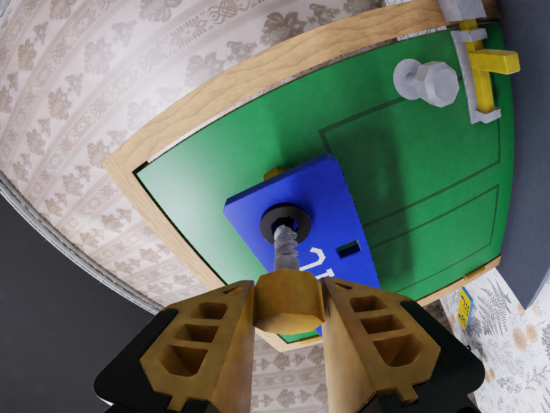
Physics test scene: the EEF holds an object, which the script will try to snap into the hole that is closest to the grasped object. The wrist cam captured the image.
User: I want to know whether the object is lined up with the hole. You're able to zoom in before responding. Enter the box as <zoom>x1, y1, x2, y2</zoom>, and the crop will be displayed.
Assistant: <zoom>230, 190, 360, 320</zoom>
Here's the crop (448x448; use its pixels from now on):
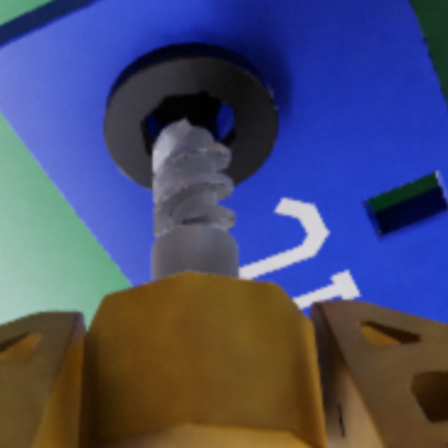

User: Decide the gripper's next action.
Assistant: Swing the object's back end 11° to the near side, pivoting on its leading end. Then slide it straight in.

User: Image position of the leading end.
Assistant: (190, 139)

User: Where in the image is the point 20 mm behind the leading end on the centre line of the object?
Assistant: (195, 267)

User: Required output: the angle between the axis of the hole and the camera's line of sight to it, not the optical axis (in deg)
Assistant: 37

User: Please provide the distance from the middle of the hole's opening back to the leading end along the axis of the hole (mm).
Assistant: 2

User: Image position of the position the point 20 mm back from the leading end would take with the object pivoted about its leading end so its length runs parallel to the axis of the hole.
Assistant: (197, 245)

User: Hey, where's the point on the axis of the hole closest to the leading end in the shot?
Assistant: (191, 141)

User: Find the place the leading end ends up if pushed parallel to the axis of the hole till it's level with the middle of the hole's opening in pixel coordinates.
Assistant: (190, 130)
